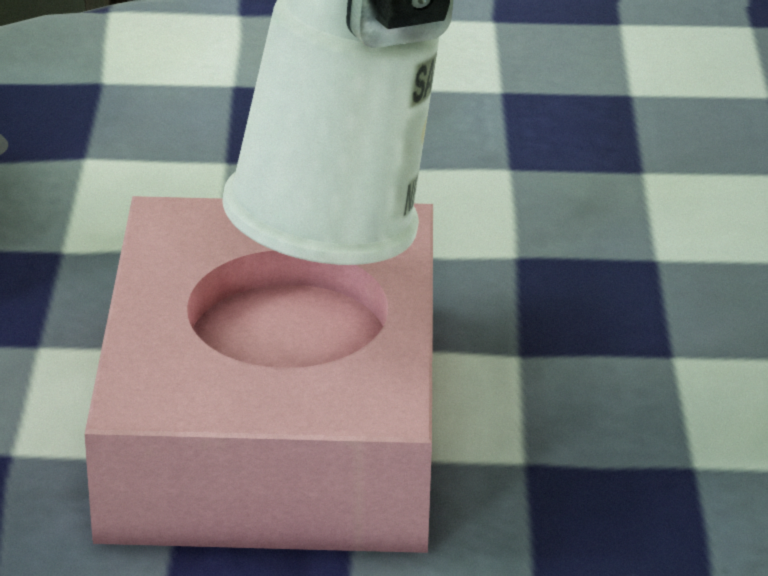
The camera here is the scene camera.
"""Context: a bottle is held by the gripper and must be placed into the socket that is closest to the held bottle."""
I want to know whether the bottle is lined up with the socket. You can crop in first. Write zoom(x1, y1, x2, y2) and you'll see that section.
zoom(100, 40, 550, 490)
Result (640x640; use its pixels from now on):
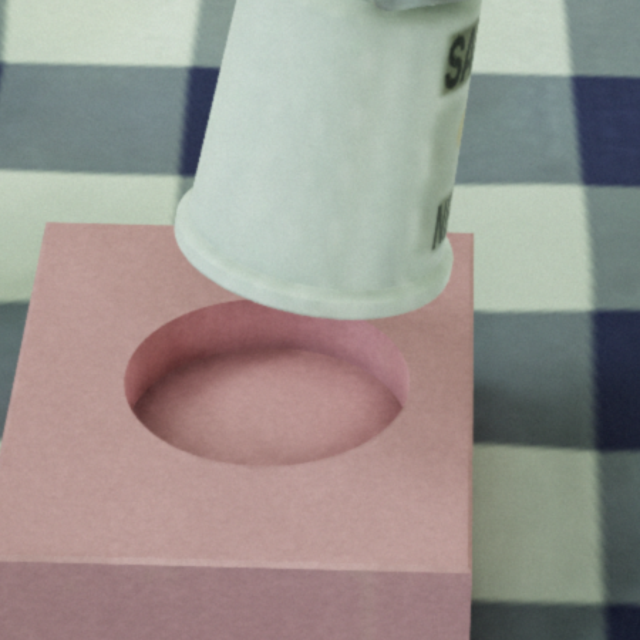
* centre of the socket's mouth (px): (267, 379)
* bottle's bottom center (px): (312, 251)
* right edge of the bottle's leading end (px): (449, 271)
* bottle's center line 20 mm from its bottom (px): (333, 141)
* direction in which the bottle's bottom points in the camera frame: [-0.18, 0.86, 0.48]
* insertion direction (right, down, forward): [-0.02, 0.81, 0.58]
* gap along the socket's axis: 24 mm
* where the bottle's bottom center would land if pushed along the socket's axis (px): (312, 371)
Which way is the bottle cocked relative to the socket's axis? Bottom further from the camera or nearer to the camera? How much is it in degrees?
6 deg nearer
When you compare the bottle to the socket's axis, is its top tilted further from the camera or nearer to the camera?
further
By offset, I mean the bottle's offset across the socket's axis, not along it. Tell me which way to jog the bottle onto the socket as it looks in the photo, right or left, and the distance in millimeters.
Left, 7 millimeters
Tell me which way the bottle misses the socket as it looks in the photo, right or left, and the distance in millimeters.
Right, 7 millimeters
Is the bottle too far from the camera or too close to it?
Too far from the camera, by 2 mm.
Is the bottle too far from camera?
Yes
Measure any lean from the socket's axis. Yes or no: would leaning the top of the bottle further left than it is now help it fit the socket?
yes
